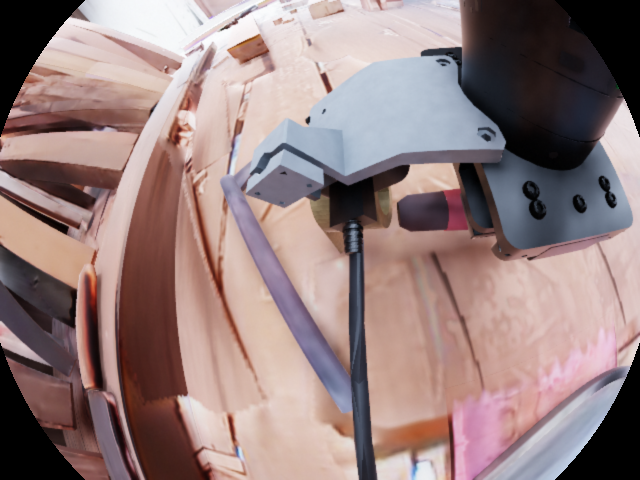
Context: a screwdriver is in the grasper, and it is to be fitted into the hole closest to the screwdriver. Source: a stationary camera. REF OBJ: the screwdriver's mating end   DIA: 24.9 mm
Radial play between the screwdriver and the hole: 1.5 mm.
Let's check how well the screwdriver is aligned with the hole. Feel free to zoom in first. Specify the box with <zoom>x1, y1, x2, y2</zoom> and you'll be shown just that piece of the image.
<zoom>360, 140, 510, 290</zoom>
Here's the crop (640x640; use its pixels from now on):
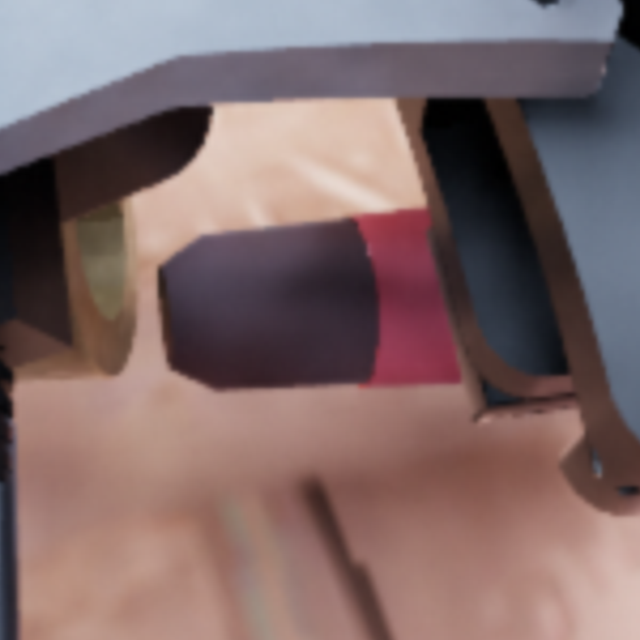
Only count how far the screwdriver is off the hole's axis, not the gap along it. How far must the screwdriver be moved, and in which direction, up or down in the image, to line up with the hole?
14.8 mm up
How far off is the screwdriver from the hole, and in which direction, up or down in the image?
14.8 mm down
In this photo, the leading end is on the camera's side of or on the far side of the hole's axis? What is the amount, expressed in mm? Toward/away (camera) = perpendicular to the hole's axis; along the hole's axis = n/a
Unclear from this view: probably between 3.0 mm to the far side and 13.0 mm to the far side. A closer look or another angle would help.
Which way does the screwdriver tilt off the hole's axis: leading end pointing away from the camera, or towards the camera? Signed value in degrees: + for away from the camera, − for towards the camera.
-17
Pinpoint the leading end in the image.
(165, 317)
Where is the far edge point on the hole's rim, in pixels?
(124, 224)
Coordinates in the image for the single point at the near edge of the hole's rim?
(74, 218)
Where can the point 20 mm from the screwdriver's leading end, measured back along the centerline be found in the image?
(291, 306)
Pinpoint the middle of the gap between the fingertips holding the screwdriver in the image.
(515, 319)
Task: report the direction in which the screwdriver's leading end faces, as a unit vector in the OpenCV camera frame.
[-0.97, 0.08, 0.24]
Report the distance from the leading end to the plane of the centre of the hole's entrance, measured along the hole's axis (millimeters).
5.7
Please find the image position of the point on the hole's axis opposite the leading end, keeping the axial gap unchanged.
(140, 217)
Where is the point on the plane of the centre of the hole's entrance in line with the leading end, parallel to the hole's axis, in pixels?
(128, 319)
